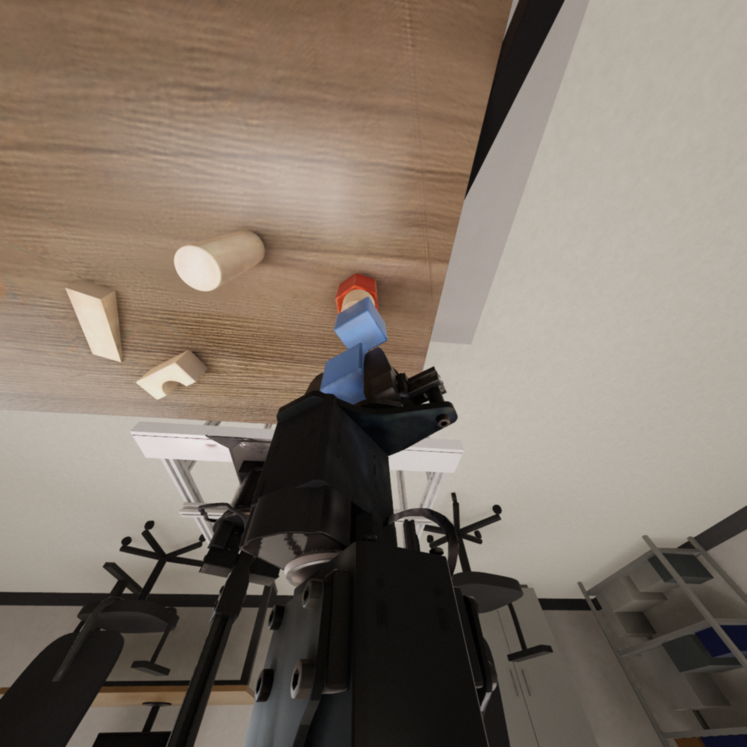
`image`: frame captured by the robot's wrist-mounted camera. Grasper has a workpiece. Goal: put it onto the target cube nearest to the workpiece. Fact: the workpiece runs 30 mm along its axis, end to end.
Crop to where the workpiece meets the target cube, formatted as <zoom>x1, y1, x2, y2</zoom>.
<zoom>280, 280, 410, 410</zoom>
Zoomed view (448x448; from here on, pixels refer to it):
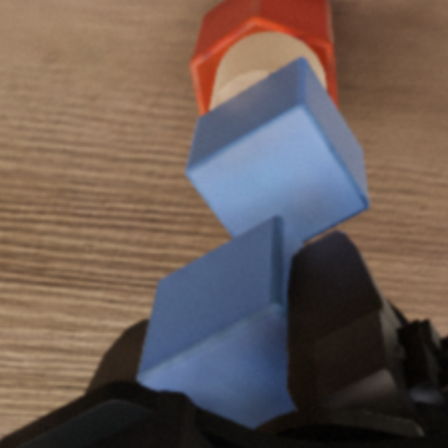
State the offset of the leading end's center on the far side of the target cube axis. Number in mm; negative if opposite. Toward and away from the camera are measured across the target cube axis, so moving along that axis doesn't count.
12.4
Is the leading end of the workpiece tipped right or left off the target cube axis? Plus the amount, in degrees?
0 degrees
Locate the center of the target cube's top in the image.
[278, 190]
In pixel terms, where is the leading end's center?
[258, 299]
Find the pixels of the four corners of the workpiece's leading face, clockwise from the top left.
[154, 280], [279, 209], [359, 317], [240, 377]
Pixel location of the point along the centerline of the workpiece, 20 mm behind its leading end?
[255, 362]
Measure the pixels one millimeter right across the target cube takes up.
4.8
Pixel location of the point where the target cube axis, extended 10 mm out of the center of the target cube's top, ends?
[277, 213]
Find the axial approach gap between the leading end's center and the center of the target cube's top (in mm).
22.8
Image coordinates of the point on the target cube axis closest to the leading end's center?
[275, 245]
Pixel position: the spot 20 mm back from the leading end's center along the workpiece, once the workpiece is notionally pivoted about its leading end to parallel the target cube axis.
[254, 360]
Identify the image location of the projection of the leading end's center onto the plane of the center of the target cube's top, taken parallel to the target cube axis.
[262, 241]
